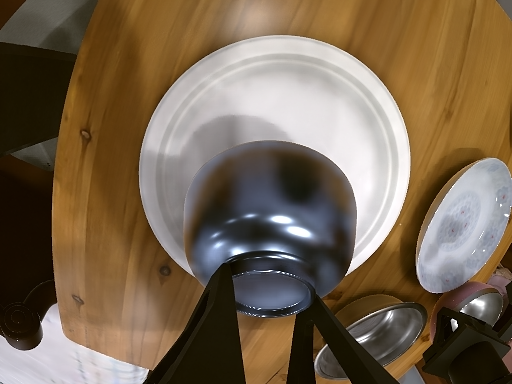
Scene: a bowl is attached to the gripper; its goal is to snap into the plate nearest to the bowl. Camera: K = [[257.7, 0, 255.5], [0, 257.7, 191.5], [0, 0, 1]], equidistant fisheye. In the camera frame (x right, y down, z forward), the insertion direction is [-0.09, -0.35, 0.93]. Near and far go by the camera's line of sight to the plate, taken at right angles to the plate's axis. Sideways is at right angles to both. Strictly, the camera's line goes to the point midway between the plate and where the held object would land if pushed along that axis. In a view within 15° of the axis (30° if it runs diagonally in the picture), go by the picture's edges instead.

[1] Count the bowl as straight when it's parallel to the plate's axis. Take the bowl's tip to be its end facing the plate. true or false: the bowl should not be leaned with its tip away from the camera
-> false
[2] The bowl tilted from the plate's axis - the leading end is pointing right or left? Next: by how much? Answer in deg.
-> 15 degrees right
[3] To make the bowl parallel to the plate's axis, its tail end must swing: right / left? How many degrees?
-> 15 degrees right
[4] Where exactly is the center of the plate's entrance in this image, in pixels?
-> (288, 189)
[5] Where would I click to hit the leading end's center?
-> (270, 217)
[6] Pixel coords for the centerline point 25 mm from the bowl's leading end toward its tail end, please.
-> (269, 246)
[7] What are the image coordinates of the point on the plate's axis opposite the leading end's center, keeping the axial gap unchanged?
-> (298, 207)
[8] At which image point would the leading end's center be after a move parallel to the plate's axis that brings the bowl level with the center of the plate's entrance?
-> (264, 198)
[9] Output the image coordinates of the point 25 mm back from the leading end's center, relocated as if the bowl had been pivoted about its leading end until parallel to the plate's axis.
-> (276, 237)
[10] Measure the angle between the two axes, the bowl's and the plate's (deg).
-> 19
